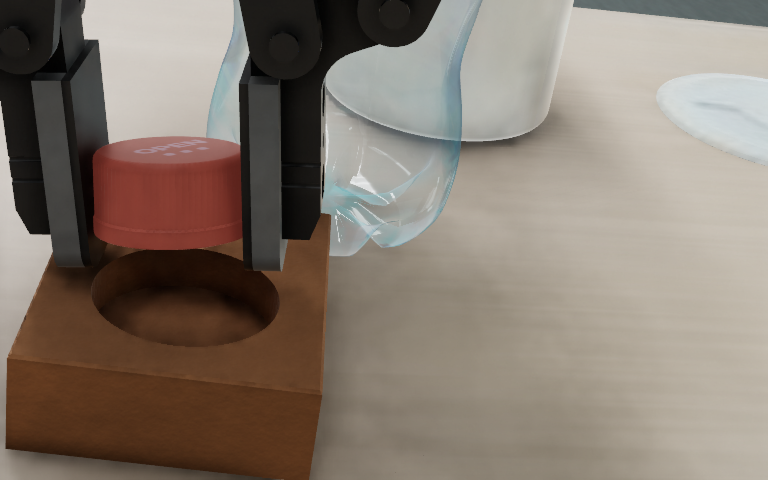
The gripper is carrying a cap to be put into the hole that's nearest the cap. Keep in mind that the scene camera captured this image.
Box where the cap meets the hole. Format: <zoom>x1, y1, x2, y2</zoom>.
<zoom>0, 40, 390, 430</zoom>
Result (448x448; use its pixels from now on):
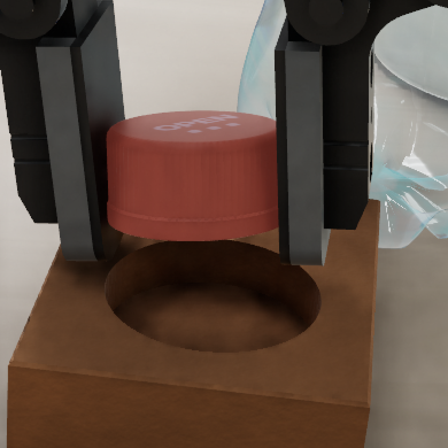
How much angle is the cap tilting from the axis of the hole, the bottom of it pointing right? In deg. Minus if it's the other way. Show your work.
Bottom at (199, 217)
10 mm back along its center line: (198, 156)
If it were straight, that would be at (204, 161)
The difference has a component of 7.0 px left
At about 6.41 px/mm, that's 7.0 / 6.41 = 1.1 mm
Its top leans asin(1.1 / 10) = 6° that way, so its bottom points right
So: 6
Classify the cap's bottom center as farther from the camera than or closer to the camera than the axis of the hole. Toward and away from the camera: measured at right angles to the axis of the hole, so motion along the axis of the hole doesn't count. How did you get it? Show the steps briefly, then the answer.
Bottom at (199, 217), hole at (214, 291)
Gap along the axis ≈ 11.3 mm
Pushed straight in, it lands at (194, 277)
Its miss has a component of 12.7 px farther from the camera
Scale that way ≈ 3.21 px/mm
Offset = 12.7 / 3.21 = 4.0 mm
So: Farther
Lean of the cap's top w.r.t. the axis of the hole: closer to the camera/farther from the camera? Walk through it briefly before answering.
If it were straight, the cap would be seen about 61° from end-on
It's seen about 75° from end-on
Its top leans 75 - 61 = 14° farther from the camera, so its bottom points closer to the camera
So: Farther
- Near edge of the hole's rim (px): (209, 352)
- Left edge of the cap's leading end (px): (107, 218)
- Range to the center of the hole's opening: 24.6 cm
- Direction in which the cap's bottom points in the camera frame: [-0.02, 0.96, 0.26]
